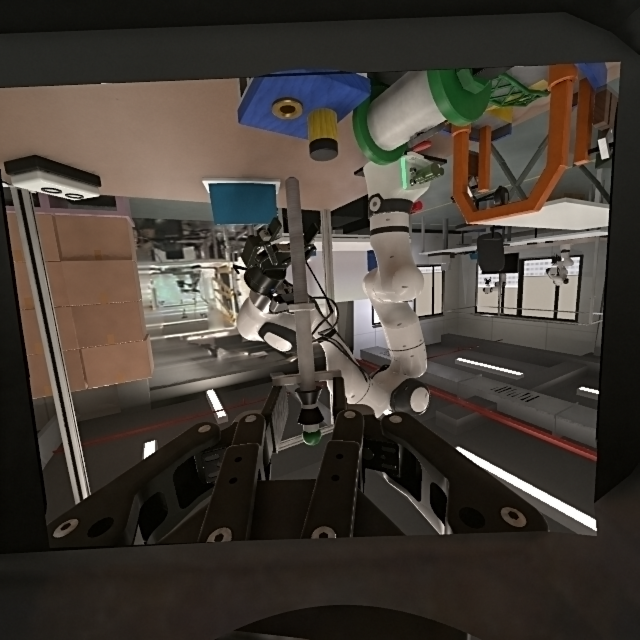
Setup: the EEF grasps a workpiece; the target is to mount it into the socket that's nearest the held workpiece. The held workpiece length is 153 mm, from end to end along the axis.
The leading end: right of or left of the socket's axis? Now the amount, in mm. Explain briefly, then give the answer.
Leading end at [291, 178], socket at [287, 111]
Gap along the axis ≈ 33.0 mm
Pushed straight in, it lands at [287, 115]
Its miss has a component of 0.5 px left
Scale that way ≈ 1.83 px/mm
Offset = 0.5 / 1.83 = 0.3 mm
Answer: 0.3 mm left
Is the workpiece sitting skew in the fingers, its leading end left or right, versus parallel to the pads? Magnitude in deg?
1 deg left
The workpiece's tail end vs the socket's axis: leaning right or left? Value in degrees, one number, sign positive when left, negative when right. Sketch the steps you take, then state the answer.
Leading end at [291, 178]
50 mm back along its center line: [298, 265]
If it were straight, that would be at [297, 267]
The difference has a component of 1.1 px right
At about 1.71 px/mm, that's 1.1 / 1.71 = 0.6 mm
Its tail end leans asin(0.6 / 50) = 1° that way, so its leading end points left
Answer: -1
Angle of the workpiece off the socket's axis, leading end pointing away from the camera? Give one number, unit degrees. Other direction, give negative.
8
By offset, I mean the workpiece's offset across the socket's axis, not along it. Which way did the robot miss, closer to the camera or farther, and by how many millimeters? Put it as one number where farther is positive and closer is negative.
+4.1 mm
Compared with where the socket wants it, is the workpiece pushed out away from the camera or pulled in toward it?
Pushed out
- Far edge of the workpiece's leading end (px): [291, 181]
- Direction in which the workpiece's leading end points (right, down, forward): [-0.08, -1.00, 0.00]
